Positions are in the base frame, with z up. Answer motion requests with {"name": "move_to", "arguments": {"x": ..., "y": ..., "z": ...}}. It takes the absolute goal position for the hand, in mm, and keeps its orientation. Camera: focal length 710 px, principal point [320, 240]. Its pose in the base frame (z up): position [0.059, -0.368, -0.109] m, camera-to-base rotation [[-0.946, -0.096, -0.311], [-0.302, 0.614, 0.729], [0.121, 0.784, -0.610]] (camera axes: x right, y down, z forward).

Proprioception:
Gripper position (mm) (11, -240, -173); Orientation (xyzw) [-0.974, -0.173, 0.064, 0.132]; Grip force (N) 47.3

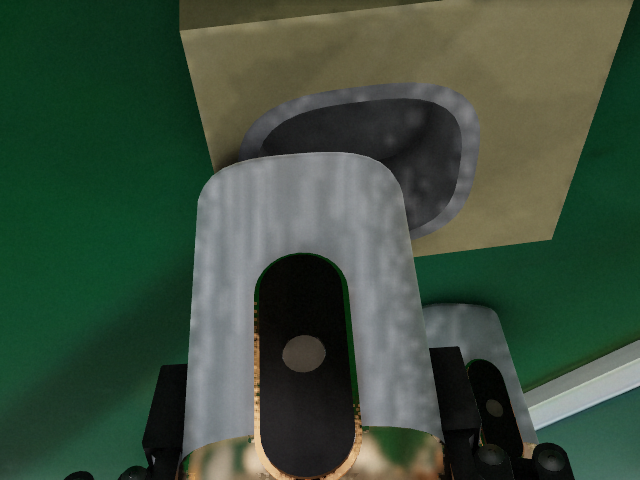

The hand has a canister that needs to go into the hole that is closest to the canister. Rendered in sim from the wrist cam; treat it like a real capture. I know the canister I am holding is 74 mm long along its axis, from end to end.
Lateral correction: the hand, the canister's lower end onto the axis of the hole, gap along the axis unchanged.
{"name": "move_to", "arguments": {"x": -2, "y": -250, "z": -173}}
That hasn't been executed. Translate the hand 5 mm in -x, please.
{"name": "move_to", "arguments": {"x": 6, "y": -240, "z": -173}}
